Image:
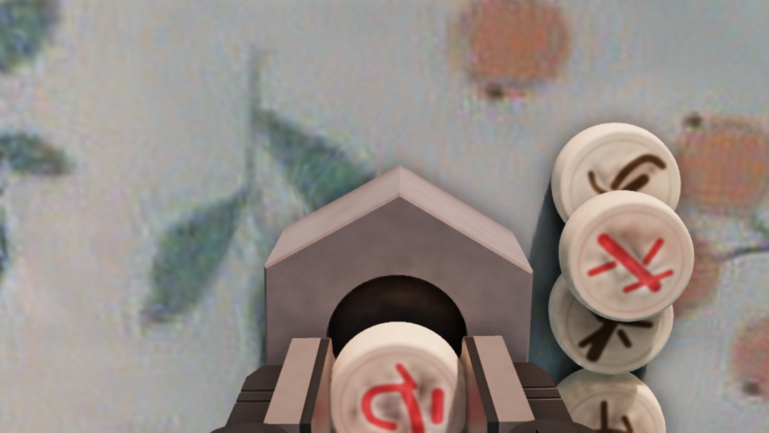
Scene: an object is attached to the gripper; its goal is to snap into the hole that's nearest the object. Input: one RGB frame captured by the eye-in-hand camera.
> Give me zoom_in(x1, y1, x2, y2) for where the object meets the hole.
zoom_in(270, 203, 500, 433)
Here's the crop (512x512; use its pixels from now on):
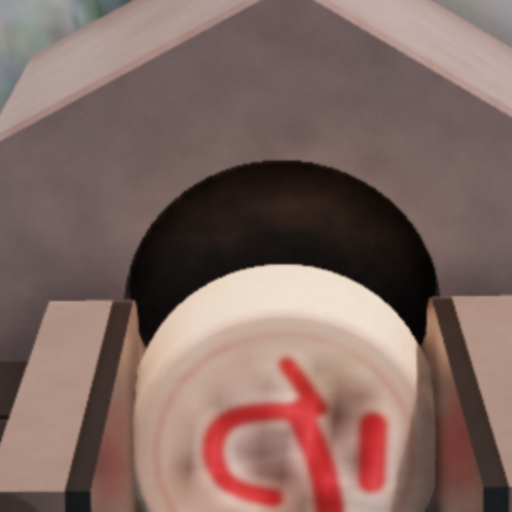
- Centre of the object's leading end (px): (283, 401)
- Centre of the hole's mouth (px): (282, 312)
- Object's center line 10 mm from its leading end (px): (284, 454)
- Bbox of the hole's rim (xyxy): [124, 160, 440, 458]
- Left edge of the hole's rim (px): (123, 310)
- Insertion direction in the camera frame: [0.02, -0.22, 0.97]
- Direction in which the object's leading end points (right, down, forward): [0.01, -0.23, 0.97]
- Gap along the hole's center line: 0.15 cm
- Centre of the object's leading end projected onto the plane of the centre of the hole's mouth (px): (283, 393)
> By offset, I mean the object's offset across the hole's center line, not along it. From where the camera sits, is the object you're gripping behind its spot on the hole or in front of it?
Behind
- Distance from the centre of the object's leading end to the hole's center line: 0.72 cm
